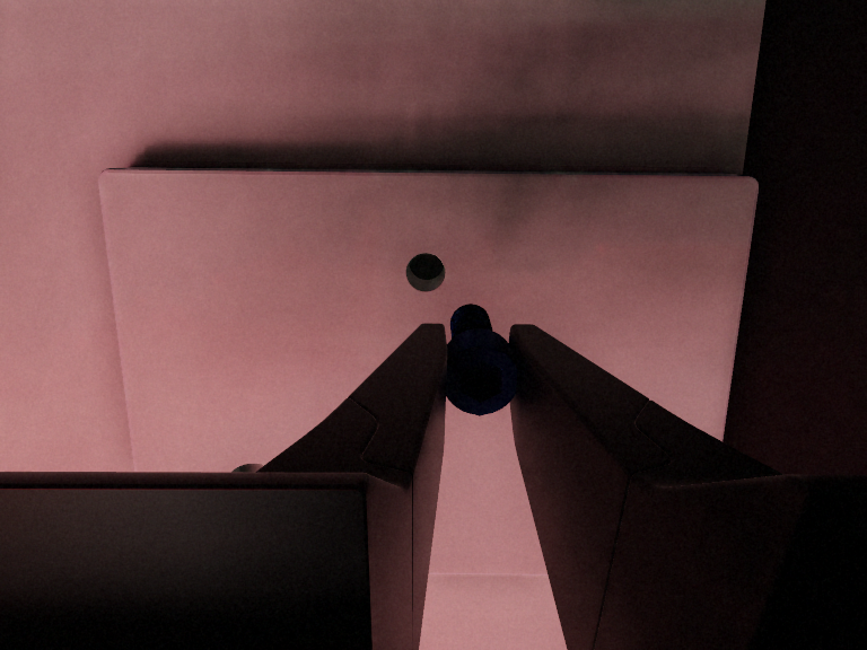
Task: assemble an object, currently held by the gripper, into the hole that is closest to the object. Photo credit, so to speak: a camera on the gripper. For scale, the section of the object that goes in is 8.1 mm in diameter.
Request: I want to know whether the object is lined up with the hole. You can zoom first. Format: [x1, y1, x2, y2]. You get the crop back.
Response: [370, 220, 540, 390]
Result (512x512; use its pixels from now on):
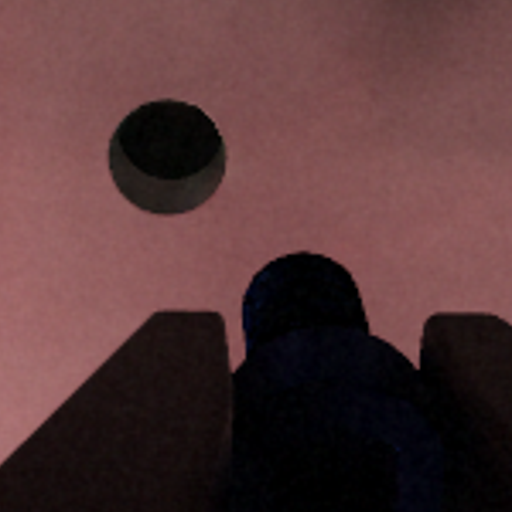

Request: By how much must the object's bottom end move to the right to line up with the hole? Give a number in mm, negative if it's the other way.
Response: -9.4

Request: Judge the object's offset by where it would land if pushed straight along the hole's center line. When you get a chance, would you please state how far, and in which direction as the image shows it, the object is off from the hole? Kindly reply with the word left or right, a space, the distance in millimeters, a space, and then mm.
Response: right 9.4 mm
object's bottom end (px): (301, 306)
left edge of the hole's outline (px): (109, 157)
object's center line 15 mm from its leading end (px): (317, 389)
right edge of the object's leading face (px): (361, 305)

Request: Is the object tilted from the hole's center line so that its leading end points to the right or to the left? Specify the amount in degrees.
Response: 1° left

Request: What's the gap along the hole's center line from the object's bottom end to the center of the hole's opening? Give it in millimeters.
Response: Unclear from nearly end-on: probably 13 to 28 mm. A look from the side would settle it.
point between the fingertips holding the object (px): (303, 395)
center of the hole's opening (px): (167, 157)

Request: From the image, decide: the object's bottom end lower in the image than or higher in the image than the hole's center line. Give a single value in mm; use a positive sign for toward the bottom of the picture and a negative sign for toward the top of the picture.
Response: 6.4

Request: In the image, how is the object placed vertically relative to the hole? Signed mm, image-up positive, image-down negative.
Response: -6.4 mm
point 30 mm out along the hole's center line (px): (159, 243)
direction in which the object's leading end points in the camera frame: [-0.01, -0.34, 0.94]

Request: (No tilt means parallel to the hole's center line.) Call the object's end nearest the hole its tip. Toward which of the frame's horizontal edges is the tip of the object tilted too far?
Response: Toward the top edge
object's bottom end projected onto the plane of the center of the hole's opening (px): (287, 237)
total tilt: 5°
